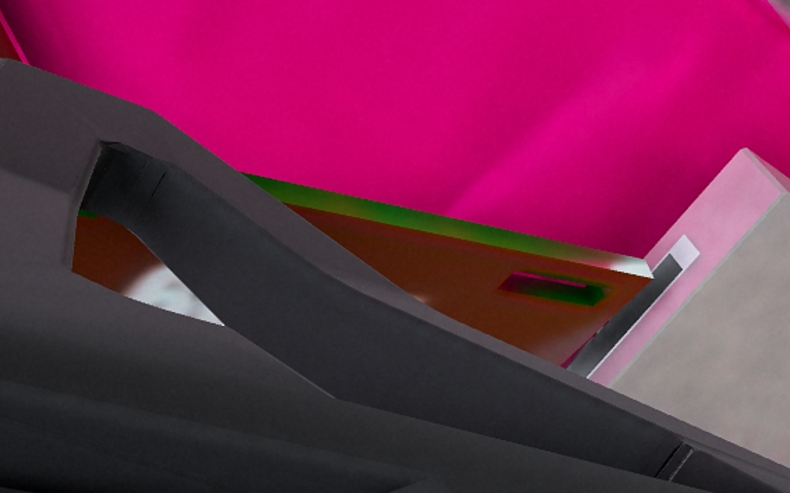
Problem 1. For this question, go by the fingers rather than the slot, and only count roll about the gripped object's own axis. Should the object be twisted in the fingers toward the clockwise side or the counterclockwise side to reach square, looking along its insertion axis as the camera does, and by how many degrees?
the counterclockwise side, 16 degrees
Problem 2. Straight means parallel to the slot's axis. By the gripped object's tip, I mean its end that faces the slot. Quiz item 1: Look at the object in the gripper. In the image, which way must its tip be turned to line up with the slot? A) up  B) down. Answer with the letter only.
B
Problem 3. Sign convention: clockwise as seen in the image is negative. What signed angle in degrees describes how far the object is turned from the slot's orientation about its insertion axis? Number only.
-14
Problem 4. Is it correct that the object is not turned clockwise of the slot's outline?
No
